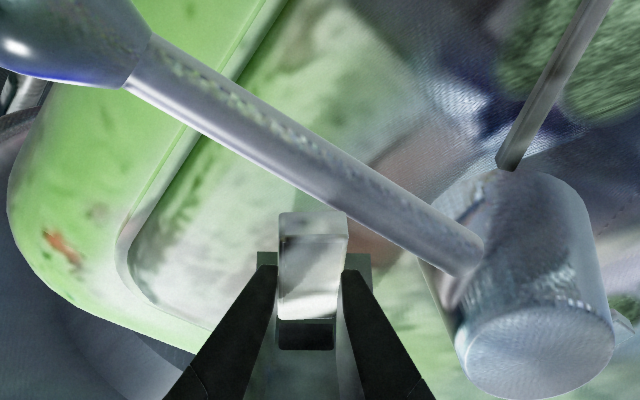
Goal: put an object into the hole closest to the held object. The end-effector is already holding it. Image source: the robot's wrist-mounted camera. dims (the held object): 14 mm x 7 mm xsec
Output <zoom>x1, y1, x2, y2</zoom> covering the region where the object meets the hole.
<zoom>120, 90, 410, 380</zoom>
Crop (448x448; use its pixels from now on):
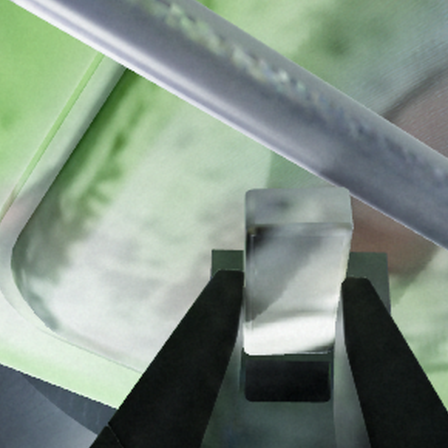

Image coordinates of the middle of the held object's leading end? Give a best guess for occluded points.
(288, 336)

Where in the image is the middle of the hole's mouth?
(287, 381)

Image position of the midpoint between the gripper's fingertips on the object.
(301, 287)

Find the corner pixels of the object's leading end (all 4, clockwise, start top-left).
(242, 318), (331, 316), (335, 355), (244, 358)

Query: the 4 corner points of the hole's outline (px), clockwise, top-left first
(245, 360), (330, 361), (331, 402), (244, 401)

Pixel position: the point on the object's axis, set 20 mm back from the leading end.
(294, 264)

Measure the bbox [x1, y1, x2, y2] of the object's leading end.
[242, 316, 335, 358]

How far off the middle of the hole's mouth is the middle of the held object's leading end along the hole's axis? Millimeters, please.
25.3 mm

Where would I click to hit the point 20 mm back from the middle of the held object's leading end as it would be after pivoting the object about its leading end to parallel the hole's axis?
(293, 263)

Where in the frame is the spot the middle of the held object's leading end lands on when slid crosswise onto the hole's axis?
(293, 303)

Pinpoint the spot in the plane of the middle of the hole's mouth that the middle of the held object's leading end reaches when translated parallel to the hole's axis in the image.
(283, 412)

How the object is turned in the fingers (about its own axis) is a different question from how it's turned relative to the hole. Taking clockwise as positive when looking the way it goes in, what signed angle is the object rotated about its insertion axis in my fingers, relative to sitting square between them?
-6°

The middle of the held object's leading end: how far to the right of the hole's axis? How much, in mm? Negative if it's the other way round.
-0.4

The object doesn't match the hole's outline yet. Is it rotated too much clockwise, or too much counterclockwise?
It's rotated too much counterclockwise.

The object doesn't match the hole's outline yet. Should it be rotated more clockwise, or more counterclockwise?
It should be rotated more clockwise.

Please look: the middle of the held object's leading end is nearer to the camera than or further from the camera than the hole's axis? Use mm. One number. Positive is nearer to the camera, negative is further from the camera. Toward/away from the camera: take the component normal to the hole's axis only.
6.1

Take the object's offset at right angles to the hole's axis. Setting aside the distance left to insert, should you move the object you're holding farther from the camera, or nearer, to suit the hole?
Farther

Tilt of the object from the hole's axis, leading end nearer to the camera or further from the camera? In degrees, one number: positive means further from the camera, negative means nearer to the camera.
1

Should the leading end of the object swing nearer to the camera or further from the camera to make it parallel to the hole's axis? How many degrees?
1° nearer

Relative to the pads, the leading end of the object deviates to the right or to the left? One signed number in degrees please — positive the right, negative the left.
0

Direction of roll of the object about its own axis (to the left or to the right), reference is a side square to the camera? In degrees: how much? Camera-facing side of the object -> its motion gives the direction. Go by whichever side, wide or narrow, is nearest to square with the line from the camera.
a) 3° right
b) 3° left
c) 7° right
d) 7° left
c

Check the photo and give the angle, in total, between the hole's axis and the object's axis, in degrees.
1
